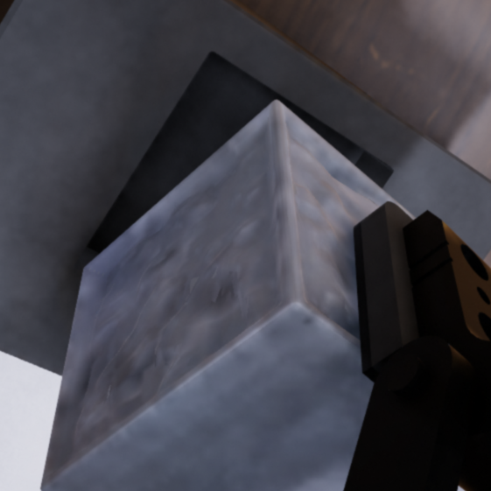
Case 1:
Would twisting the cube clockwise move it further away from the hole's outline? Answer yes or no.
Yes

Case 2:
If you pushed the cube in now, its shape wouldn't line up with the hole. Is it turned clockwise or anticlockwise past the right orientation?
It's turned clockwise past it.

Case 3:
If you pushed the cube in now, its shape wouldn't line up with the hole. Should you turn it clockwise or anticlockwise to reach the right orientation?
Turn it anticlockwise.

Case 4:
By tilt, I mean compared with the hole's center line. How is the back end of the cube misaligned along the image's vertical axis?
Tilted down

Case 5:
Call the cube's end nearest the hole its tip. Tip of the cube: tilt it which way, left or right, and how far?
13.6° to the left
